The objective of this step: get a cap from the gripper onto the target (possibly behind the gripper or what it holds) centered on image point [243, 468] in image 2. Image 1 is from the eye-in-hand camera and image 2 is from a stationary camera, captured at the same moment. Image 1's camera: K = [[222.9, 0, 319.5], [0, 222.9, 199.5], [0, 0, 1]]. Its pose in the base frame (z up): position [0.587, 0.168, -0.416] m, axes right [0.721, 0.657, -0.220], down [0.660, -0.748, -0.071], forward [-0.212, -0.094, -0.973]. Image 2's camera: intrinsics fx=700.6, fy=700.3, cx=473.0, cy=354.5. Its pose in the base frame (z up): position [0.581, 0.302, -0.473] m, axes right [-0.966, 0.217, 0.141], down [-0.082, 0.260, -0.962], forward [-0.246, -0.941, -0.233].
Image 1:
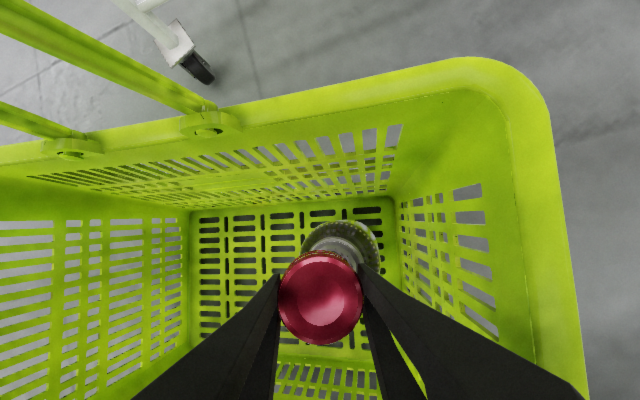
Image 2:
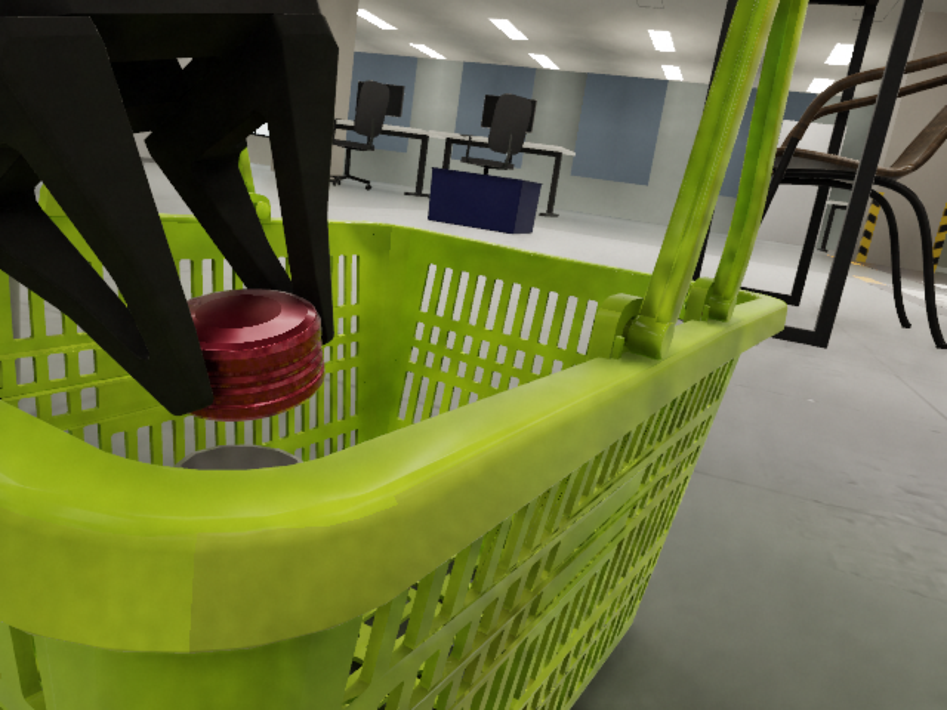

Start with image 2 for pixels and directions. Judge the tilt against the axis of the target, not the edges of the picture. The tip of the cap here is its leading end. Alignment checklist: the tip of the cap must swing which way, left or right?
left

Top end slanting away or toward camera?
toward

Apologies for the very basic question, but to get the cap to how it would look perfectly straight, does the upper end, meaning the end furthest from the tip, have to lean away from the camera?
Yes
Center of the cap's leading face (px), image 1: (319, 288)
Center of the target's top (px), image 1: (328, 275)
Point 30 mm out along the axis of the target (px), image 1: (316, 291)
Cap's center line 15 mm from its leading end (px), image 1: (320, 297)
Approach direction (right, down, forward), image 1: [0.22, 0.07, 0.97]
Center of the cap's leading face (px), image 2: (248, 383)
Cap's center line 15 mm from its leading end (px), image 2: (241, 329)
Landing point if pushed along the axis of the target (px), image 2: (242, 467)
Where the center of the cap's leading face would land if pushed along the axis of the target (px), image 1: (327, 276)

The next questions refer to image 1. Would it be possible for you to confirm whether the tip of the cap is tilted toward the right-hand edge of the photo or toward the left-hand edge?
It is tilted toward the left-hand edge.

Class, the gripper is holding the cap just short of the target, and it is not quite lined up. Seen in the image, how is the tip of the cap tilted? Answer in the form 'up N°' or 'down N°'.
down 3°

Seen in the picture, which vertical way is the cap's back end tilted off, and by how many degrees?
Up, 3°
